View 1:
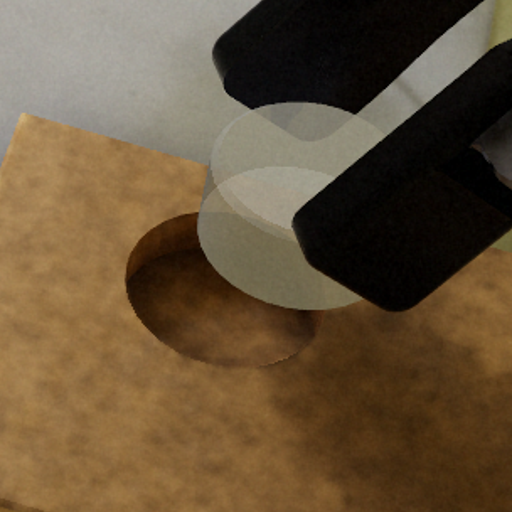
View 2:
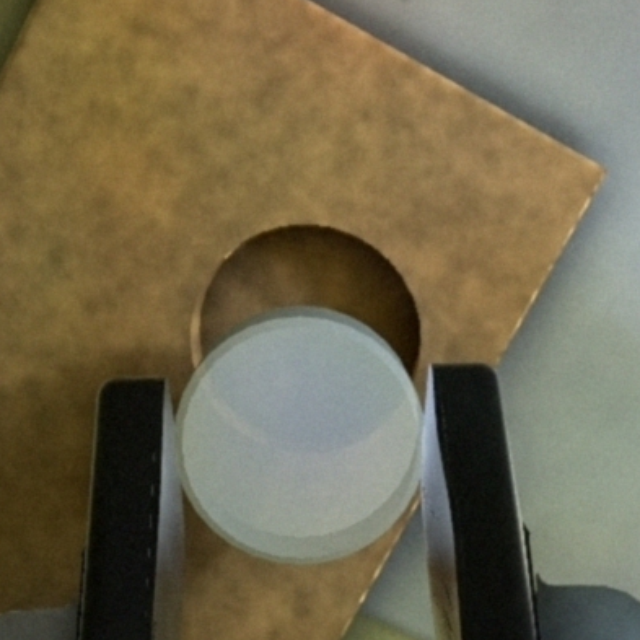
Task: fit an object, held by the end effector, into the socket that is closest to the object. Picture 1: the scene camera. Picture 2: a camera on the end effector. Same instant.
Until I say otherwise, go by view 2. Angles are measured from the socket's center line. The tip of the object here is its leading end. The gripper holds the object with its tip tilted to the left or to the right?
The tip is tilted to the left.
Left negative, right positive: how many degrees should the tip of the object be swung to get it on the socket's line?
4°
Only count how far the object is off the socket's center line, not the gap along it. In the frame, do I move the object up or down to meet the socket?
up
